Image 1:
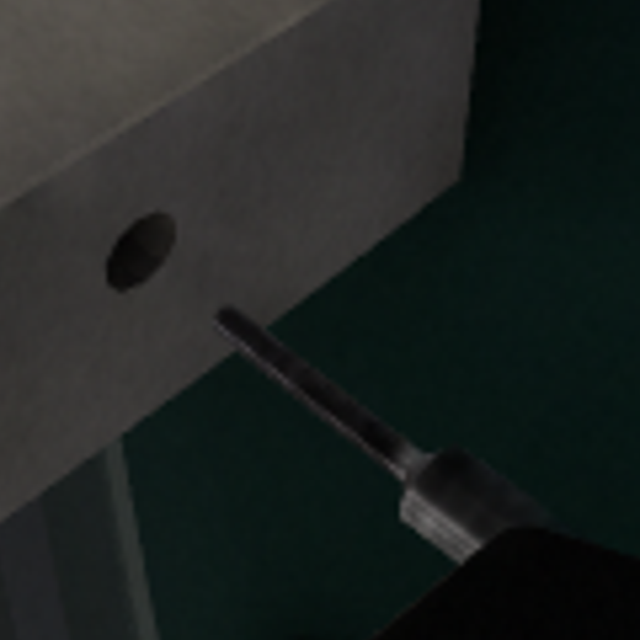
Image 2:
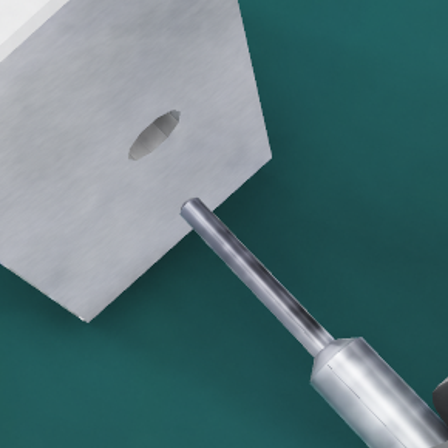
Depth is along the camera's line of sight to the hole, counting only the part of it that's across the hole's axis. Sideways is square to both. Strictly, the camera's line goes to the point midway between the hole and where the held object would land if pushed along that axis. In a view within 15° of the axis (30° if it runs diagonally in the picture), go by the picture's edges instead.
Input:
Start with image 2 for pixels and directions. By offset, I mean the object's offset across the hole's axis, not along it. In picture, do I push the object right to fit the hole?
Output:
Yes
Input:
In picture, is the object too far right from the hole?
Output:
No
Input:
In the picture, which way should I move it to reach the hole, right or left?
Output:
right
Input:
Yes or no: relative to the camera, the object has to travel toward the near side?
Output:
Yes
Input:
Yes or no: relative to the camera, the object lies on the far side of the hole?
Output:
Yes
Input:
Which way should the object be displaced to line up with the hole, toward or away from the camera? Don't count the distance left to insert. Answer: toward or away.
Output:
toward
